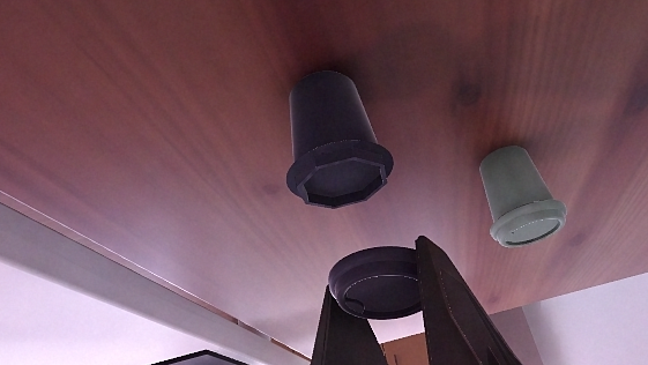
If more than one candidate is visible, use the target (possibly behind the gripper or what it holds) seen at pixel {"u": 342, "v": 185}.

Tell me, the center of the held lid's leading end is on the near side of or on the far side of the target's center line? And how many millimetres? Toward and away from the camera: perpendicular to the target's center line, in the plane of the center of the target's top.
far side, 12.4 mm
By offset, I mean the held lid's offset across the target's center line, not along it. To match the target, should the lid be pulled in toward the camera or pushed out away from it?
Pulled in
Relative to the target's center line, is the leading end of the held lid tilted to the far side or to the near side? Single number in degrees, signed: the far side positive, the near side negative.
12
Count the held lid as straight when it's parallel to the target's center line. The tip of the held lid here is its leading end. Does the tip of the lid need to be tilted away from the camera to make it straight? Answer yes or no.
no
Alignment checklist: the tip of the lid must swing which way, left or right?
left
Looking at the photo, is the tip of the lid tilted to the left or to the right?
To the right.
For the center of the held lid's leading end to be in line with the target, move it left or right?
left
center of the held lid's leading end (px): (384, 277)
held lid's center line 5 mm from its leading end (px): (385, 291)
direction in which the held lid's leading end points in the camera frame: [-0.04, -0.78, 0.62]
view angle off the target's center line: 59 deg
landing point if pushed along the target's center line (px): (365, 198)
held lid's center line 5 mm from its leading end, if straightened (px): (388, 292)
